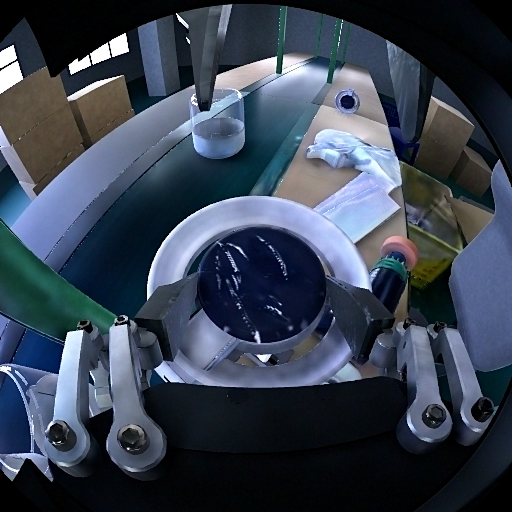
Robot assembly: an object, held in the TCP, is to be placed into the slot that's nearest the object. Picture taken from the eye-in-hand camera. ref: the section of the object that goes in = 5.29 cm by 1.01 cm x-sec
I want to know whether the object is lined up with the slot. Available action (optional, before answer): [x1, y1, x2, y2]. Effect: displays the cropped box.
[210, 290, 310, 390]
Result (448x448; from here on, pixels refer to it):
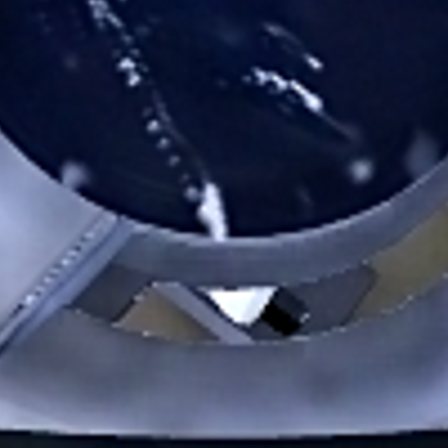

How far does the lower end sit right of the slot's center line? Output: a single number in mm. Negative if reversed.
-14.4

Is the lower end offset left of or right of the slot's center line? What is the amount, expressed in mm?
14.4 mm left

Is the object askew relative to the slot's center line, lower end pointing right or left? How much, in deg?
1 deg left

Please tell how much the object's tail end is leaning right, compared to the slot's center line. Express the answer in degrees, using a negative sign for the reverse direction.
1
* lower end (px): (188, 262)
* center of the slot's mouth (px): (232, 273)
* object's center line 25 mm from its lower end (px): (191, 245)
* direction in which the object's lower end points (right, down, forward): [-0.04, 0.57, 0.82]

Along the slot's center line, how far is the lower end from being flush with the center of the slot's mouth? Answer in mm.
Can't tell exactly from nearly end-on: about 10 to 44 mm. A side view would help.
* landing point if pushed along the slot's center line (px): (187, 274)
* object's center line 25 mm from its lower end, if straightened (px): (189, 247)
